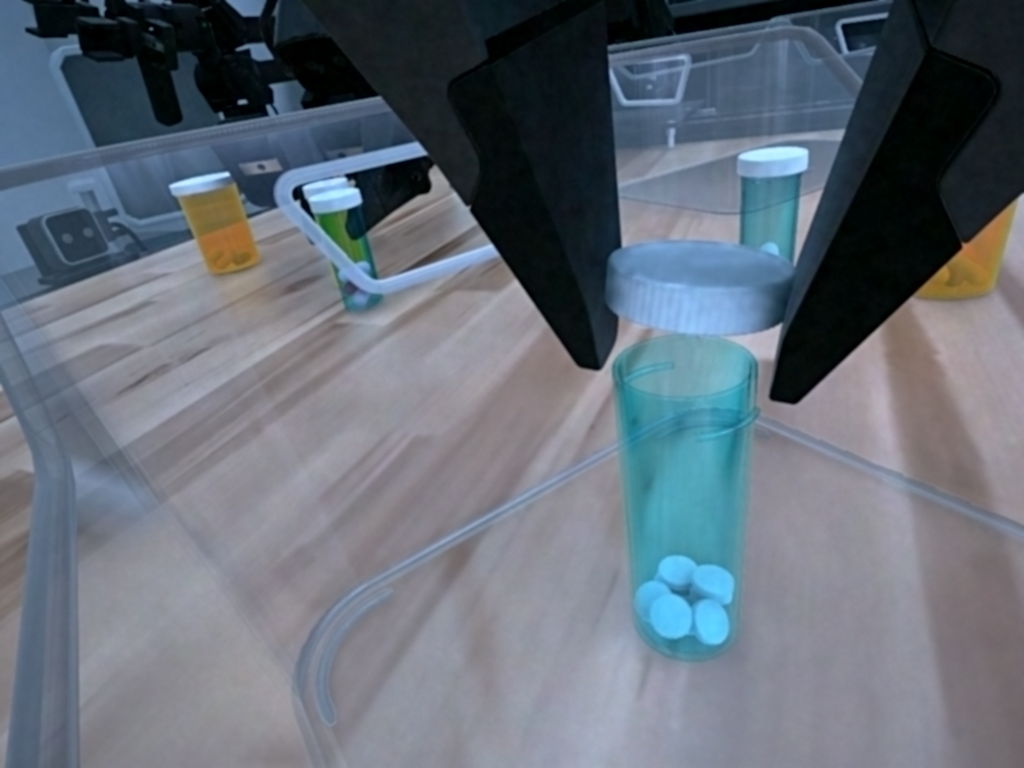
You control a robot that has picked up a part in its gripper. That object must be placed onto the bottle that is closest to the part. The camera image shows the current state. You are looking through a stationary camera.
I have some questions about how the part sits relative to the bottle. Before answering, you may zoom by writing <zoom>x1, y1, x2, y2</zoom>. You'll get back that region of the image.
<zoom>550, 140, 850, 440</zoom>
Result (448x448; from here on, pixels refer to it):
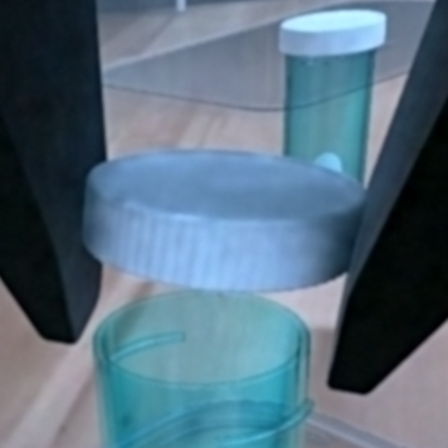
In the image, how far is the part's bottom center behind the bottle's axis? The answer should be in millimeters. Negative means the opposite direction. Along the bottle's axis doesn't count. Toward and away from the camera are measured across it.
-2.1
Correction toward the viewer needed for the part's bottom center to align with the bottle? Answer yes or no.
no
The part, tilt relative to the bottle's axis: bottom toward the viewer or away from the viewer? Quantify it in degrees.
3 degrees toward
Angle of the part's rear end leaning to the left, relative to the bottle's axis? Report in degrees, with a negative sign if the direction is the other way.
-7
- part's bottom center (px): (214, 244)
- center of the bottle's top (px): (197, 333)
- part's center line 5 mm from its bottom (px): (220, 195)
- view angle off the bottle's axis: 62 degrees
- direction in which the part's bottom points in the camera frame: [0.01, 0.89, 0.46]
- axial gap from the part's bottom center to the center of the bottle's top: 11.2 mm
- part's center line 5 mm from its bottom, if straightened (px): (214, 196)
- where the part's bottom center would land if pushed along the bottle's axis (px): (214, 342)
